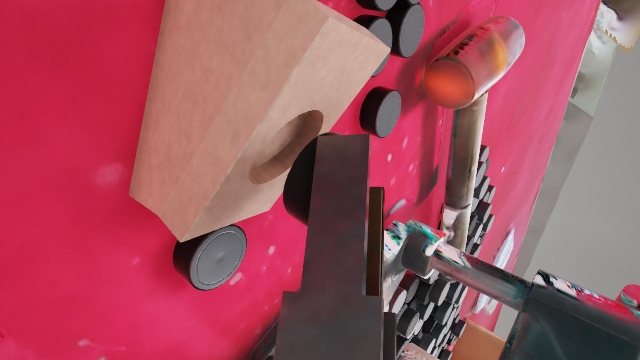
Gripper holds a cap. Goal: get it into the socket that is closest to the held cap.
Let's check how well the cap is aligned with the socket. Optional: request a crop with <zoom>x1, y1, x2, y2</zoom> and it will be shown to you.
<zoom>190, 80, 360, 250</zoom>
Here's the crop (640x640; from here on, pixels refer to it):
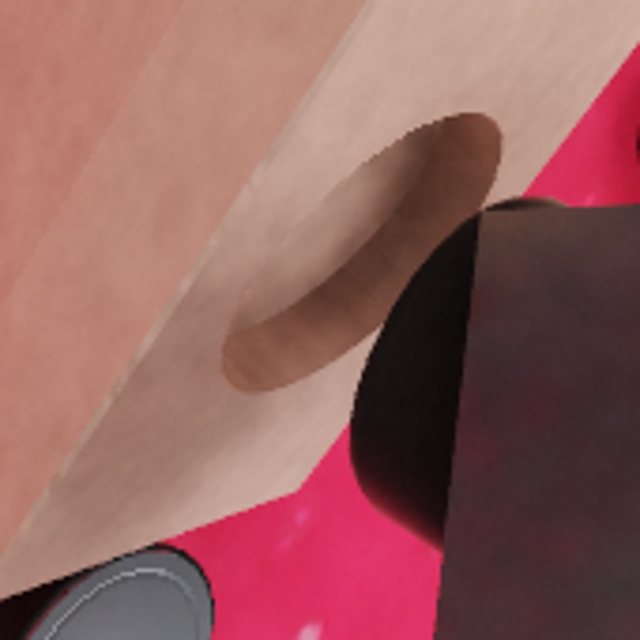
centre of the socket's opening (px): (367, 258)
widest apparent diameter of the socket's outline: 373 px
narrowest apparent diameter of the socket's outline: 133 px
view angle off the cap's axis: 64 degrees
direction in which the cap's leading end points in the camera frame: [-0.79, -0.45, 0.42]
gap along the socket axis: 14 mm
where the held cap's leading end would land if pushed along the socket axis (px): (367, 258)

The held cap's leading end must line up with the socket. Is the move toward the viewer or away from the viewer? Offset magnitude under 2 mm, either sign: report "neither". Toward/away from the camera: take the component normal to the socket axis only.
neither

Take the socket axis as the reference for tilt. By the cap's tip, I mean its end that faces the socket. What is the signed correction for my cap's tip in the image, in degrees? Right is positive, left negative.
14°

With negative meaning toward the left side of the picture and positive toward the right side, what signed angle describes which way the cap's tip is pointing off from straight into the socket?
-14°

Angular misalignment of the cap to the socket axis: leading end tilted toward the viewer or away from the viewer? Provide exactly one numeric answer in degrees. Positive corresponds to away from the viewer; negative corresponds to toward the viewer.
12

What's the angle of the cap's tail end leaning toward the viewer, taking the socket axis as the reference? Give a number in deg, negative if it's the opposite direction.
12
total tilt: 18 degrees
